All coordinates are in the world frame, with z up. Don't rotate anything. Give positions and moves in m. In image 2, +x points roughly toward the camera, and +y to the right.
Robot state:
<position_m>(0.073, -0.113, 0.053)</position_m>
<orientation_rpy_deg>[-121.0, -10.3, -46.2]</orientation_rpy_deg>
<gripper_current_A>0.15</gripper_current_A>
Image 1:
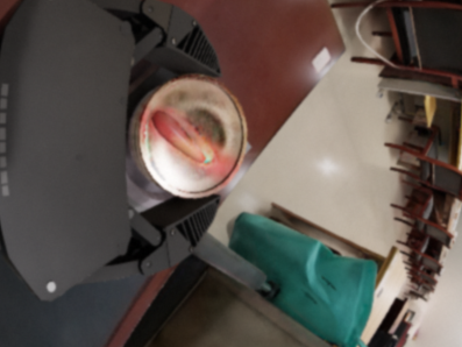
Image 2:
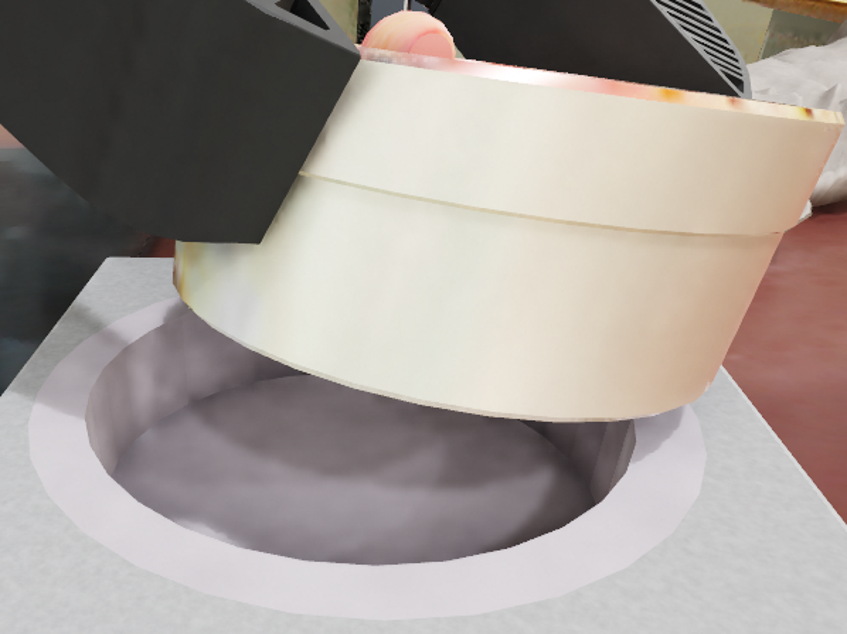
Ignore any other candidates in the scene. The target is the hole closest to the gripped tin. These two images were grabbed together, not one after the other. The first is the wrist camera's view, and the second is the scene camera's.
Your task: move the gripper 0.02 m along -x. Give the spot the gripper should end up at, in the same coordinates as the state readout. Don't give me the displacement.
(0.053, -0.113, 0.053)
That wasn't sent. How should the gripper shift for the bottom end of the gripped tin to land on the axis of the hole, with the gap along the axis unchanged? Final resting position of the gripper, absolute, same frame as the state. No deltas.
(0.083, -0.124, 0.053)
